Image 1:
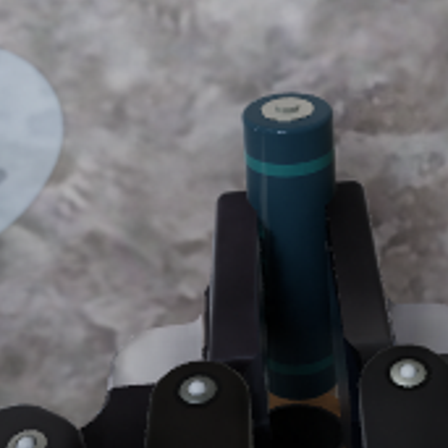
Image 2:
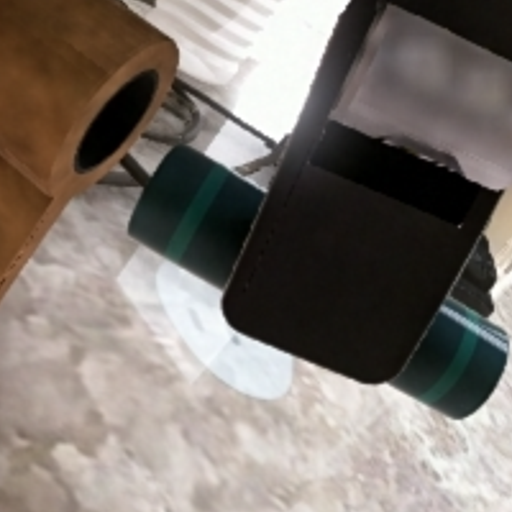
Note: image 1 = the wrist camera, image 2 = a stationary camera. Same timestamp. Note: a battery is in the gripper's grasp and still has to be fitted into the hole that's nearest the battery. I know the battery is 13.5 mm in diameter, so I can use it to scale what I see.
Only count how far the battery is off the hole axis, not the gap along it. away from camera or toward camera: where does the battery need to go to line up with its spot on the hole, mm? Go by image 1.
toward camera, 4.0 mm
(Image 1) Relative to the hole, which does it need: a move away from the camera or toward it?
toward
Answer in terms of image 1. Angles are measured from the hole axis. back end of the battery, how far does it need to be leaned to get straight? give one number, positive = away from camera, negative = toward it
+7°
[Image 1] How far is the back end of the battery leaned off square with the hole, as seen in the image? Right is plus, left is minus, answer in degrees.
-7°
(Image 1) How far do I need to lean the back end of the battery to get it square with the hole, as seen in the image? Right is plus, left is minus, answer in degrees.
7°
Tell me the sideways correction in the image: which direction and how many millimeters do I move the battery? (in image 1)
Right, 0.7 mm
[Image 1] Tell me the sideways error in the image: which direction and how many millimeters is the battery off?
Left, 0.7 mm
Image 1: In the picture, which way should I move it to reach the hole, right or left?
right
